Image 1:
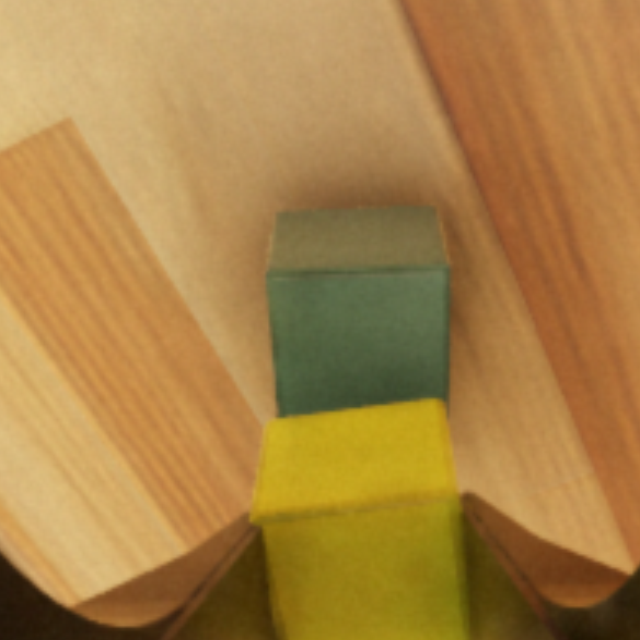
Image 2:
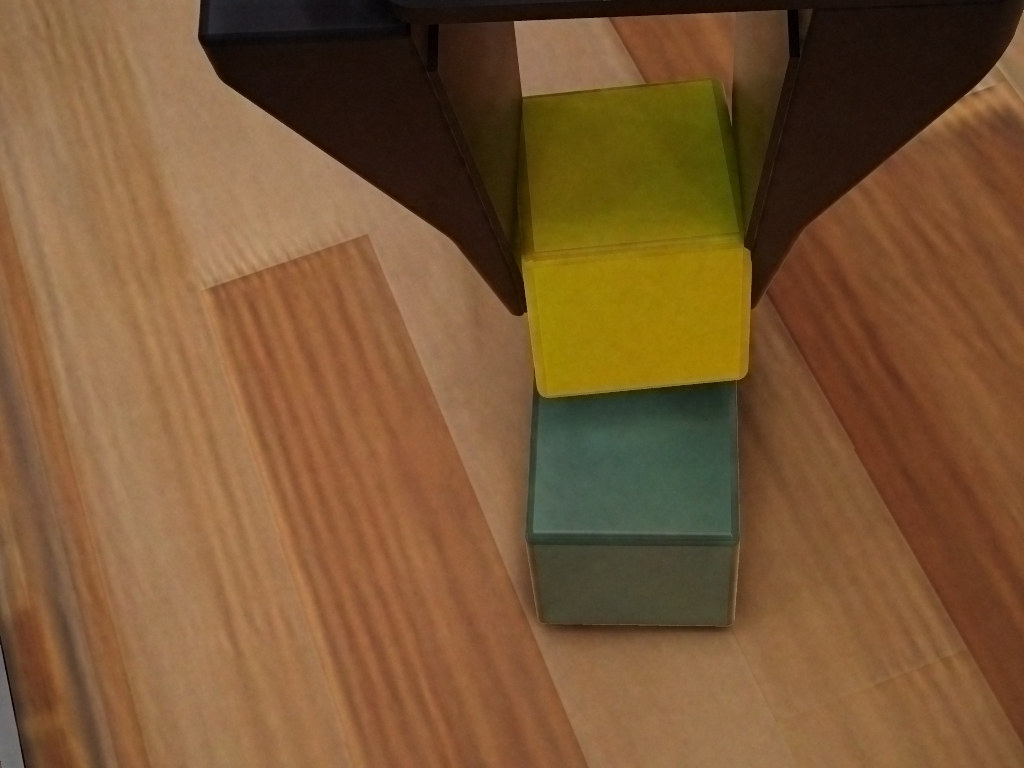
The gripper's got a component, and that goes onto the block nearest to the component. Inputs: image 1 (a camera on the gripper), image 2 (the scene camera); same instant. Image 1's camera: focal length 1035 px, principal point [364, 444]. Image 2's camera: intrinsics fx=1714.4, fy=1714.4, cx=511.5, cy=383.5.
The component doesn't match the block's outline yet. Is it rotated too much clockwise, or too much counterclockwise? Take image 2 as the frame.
It's rotated too much counterclockwise.
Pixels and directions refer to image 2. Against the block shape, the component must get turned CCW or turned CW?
CW
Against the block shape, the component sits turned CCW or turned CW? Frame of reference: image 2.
CCW
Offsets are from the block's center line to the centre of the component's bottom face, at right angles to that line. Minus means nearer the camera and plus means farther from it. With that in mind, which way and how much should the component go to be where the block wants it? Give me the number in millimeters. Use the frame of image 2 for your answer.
+1.6 mm
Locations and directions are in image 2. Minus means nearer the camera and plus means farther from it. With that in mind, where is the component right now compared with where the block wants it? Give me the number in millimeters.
-1.6 mm
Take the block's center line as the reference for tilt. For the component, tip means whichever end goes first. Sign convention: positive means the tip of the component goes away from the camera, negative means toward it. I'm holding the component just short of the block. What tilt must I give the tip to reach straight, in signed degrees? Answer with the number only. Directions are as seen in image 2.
4.0
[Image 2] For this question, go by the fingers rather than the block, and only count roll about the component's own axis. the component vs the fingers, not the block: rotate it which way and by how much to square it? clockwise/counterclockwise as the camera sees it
clockwise, 5.4°
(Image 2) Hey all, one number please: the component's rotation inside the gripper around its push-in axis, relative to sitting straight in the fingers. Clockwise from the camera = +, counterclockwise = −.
-5.4°
